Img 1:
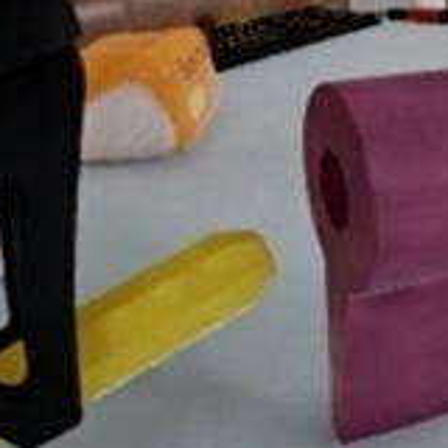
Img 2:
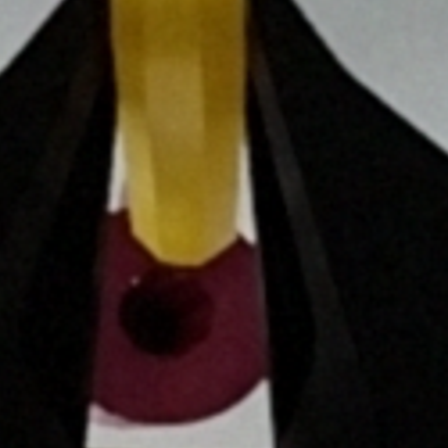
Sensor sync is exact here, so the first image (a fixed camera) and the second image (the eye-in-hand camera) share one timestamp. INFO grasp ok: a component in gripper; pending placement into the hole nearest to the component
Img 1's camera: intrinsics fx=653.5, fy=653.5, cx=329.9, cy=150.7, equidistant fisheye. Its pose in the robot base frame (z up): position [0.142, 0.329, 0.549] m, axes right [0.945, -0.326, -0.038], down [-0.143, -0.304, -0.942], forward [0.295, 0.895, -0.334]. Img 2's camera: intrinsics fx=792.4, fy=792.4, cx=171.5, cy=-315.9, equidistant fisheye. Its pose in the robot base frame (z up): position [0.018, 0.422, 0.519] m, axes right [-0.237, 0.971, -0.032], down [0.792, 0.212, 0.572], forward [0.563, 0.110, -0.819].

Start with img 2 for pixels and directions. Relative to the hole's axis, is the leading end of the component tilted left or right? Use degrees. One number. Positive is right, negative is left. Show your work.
Leading end at [187, 239]
50 mm back along its center line: [181, 79]
If it were straight, that would be at [280, 151]
The difference has a component of 90.0 px left
At about 6.91 px/mm, that's 90.0 / 6.91 = 13.0 mm
Its rear end leans asin(13.0 / 50) = 15° that way, so its leading end points right
=> 15
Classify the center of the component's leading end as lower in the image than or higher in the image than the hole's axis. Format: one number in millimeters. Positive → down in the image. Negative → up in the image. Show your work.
Leading end at [187, 239], hole at [166, 312]
Gap along the axis ≈ 17.7 mm
Pushed straight in, it lands at [165, 259]
Its miss has a component of 53.2 px up in the image
Scale that way ≈ 4.45 px/mm
Offset = 53.2 / 4.45 = 12.0 mm
=> -12.0
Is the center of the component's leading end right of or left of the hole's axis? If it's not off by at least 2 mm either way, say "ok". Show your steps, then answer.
Leading end at [187, 239], hole at [166, 312]
Gap along the axis ≈ 17.7 mm
Pushed straight in, it lands at [165, 259]
Its miss has a component of 1.4 px left
Scale that way ≈ 4.87 px/mm
Offset = 1.4 / 4.87 = 0.3 mm
=> ok
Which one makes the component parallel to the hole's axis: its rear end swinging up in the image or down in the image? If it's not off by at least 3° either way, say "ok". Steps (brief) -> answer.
Leading end at [187, 239]
50 mm back along its center line: [181, 79]
If it were straight, that would be at [280, 151]
The difference has a component of 75.0 px up in the image
At about 6.3 px/mm, that's 75.0 / 6.3 = 11.9 mm
Its rear end leans asin(11.9 / 50) = 14° that way, so its leading end points down in the image
=> Down
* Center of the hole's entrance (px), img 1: [333, 190]
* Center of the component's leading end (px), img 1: [263, 251]
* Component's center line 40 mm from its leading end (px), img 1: [111, 339]
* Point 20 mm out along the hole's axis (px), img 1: [248, 205]
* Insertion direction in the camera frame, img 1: [0.94, -0.14, 0.29]
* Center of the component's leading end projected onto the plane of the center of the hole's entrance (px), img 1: [336, 238]
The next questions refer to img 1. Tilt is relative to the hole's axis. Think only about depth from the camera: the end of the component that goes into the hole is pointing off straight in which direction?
Away from the camera
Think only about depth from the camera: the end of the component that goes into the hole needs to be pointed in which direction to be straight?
Toward the camera
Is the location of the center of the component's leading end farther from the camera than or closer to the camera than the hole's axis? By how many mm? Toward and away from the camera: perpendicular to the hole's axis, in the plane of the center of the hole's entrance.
Farther, 4.7 mm
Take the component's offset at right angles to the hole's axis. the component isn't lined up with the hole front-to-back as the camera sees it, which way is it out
back, away from the camera
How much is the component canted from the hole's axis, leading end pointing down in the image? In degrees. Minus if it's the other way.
-19
